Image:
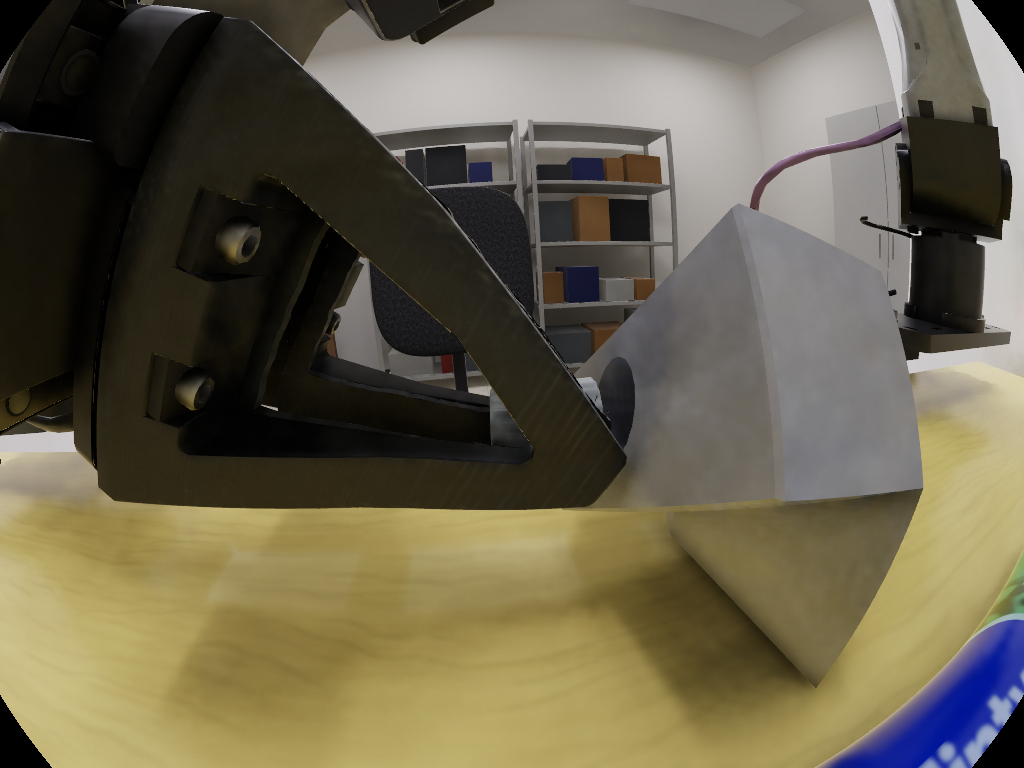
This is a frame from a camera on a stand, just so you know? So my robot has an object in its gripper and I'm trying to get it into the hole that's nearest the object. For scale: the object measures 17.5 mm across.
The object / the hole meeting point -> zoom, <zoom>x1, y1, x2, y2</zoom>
<zoom>400, 320, 680, 600</zoom>
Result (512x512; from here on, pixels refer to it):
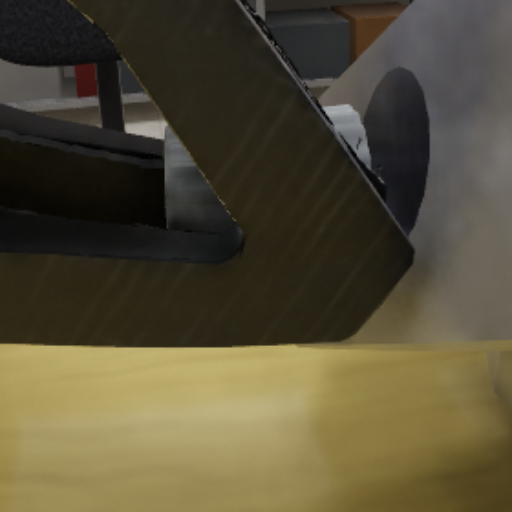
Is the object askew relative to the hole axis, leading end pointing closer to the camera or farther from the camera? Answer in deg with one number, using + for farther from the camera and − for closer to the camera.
-7
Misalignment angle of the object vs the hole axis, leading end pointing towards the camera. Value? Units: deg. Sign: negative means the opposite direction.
7
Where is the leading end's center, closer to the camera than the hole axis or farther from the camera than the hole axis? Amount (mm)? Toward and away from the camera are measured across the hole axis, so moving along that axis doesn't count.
closer, 2.4 mm
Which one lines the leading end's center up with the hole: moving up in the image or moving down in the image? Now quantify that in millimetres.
up, 3.2 mm
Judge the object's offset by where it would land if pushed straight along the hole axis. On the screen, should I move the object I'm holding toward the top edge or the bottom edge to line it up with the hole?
top
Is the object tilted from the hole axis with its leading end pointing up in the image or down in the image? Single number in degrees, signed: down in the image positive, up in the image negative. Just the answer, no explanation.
-8
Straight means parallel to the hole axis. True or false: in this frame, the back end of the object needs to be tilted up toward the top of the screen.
True
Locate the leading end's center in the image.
(355, 189)
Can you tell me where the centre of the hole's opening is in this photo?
(387, 162)
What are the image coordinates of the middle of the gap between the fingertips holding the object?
(337, 231)
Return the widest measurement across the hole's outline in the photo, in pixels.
192 px
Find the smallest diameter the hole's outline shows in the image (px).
73 px
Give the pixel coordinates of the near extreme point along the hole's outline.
(429, 164)
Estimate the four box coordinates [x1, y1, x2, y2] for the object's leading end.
[338, 105, 376, 274]
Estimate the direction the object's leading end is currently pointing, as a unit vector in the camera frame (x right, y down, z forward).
[1.00, -0.04, 0.03]
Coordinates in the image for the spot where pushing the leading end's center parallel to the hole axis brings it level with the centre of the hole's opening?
(393, 193)
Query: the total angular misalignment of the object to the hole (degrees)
11°
